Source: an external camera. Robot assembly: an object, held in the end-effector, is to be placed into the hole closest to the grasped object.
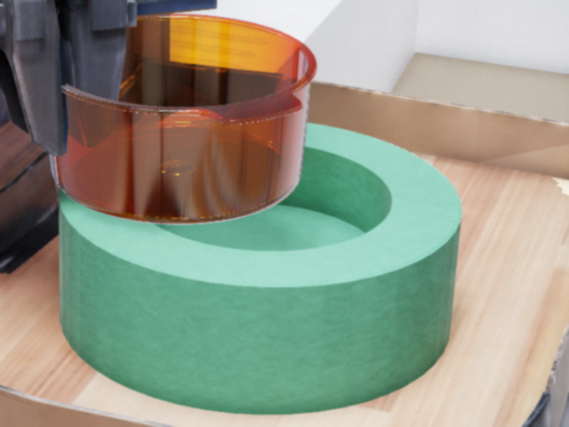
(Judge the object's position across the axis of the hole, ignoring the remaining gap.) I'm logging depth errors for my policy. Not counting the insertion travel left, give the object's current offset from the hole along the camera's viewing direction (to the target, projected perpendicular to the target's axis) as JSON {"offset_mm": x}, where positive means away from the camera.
{"offset_mm": 6.9}

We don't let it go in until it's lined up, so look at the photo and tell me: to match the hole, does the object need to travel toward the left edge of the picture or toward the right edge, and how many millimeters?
Toward the right edge, 26.6 mm
